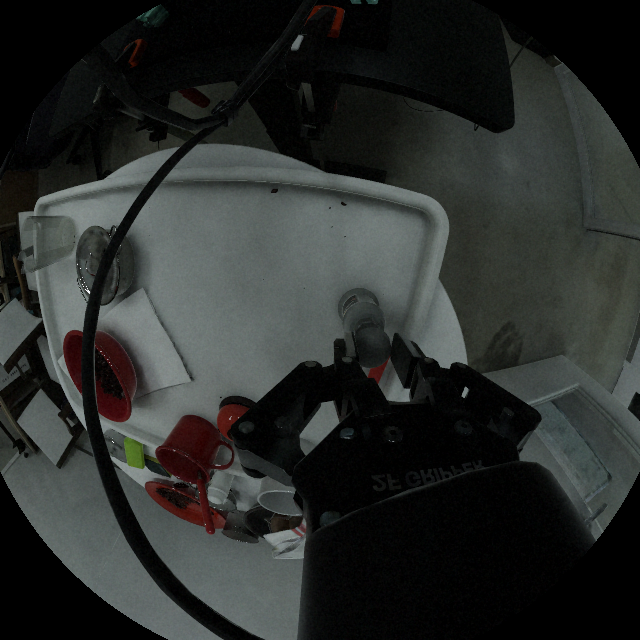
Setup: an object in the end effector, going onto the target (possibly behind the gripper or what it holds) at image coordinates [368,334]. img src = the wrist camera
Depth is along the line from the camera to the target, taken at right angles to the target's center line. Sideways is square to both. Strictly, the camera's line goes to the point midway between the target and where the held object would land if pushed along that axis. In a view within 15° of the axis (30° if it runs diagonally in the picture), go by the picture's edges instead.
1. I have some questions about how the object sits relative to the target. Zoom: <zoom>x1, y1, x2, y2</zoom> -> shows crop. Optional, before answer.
<zoom>330, 290, 430, 390</zoom>
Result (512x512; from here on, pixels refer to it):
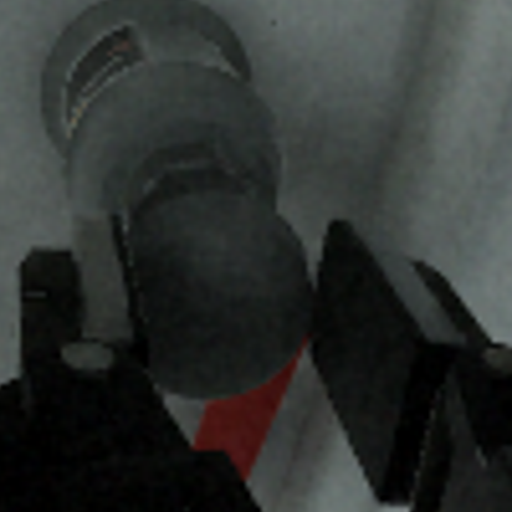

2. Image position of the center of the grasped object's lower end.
(206, 288)

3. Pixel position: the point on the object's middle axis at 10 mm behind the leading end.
(218, 322)

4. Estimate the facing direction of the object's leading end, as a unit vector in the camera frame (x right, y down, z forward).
[0.02, -0.37, 0.93]

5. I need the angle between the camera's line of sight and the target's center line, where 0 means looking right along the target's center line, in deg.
26.0°

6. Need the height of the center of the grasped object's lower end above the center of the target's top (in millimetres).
23.5 mm

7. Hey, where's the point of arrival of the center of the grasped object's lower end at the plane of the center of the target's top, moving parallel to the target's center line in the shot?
(182, 220)

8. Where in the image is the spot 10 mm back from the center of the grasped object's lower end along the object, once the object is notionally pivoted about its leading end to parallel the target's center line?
(217, 322)

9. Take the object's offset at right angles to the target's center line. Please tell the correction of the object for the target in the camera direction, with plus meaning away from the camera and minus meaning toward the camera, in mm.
+1.6 mm

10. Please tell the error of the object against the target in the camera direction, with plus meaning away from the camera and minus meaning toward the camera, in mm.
-1.6 mm

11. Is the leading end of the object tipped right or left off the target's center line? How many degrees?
left, 0.3°

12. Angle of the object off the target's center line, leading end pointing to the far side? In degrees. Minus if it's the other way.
-0.7

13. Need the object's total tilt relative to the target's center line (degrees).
0.8°
